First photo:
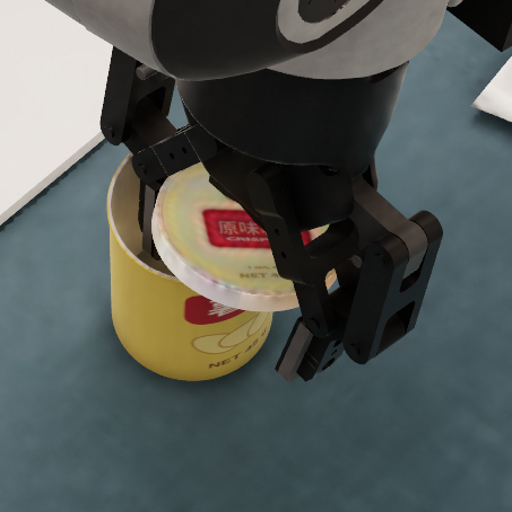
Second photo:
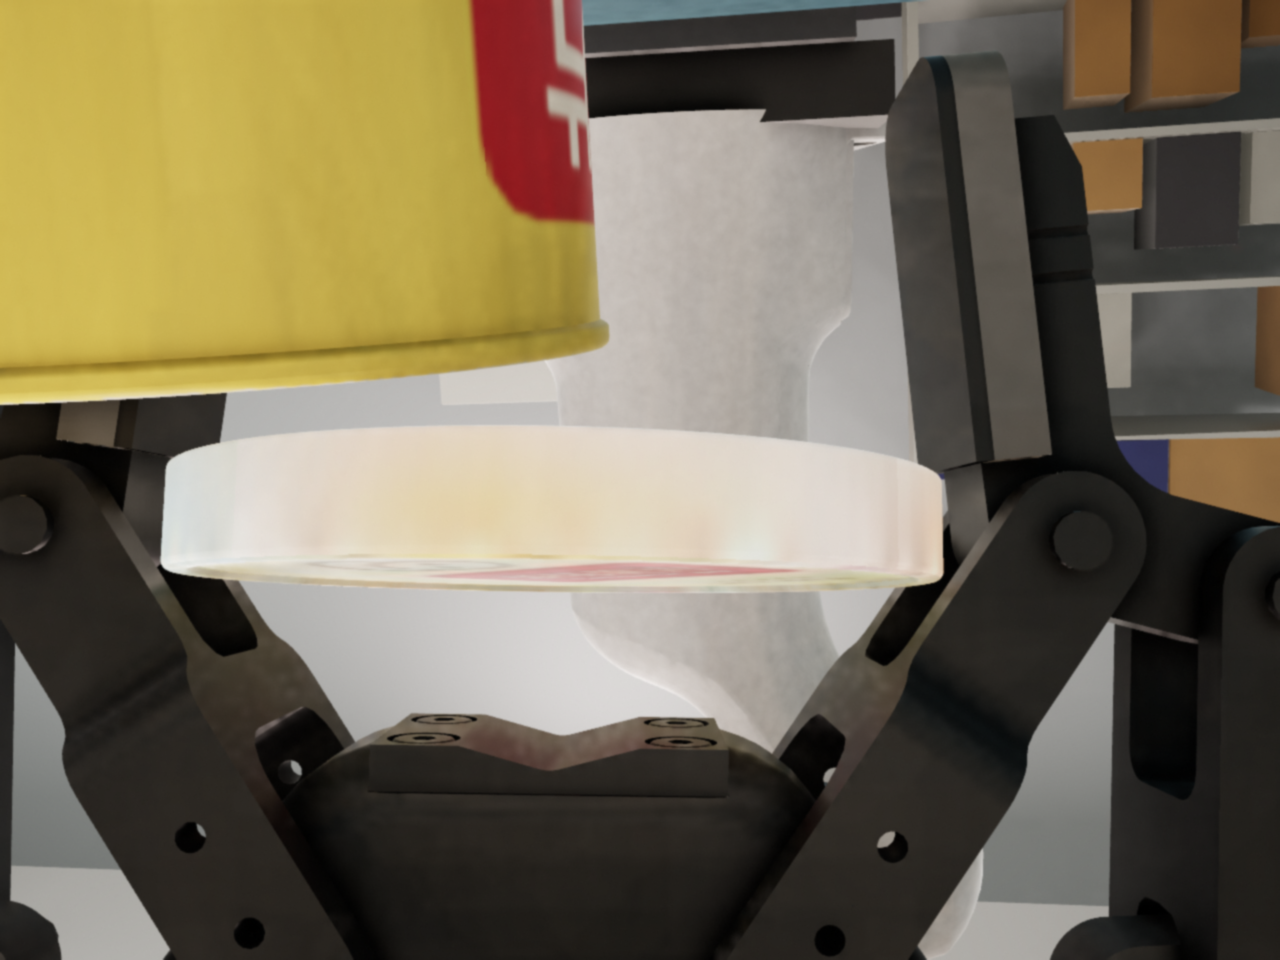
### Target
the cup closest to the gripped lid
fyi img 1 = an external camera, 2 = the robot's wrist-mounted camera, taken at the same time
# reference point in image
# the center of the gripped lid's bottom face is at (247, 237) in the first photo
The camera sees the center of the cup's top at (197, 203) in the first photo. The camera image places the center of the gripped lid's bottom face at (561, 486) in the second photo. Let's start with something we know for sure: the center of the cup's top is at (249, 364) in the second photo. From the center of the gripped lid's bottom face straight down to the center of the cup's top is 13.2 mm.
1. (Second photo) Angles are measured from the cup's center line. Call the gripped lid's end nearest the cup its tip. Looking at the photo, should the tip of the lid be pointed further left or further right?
It should be pointed further left.

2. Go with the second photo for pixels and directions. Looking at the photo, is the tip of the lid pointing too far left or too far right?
It's pointing too far right.

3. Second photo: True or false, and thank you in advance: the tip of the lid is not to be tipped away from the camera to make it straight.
True

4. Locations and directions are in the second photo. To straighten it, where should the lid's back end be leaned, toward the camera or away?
It should be leaned away from the camera.
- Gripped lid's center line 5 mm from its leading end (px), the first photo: (250, 228)
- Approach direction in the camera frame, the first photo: [-0.01, 0.50, 0.86]
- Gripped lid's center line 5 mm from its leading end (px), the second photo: (560, 538)
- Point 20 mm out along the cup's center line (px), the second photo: (270, 574)
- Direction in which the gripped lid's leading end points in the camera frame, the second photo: [0.01, -0.99, 0.12]
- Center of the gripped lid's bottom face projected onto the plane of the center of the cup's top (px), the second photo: (552, 347)
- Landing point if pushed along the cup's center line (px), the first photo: (246, 255)

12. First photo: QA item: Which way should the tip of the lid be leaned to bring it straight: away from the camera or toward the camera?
The tip should be leaned 15° away from the camera.

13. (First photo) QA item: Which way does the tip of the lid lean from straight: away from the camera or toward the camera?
The tip leans 15° toward the camera.
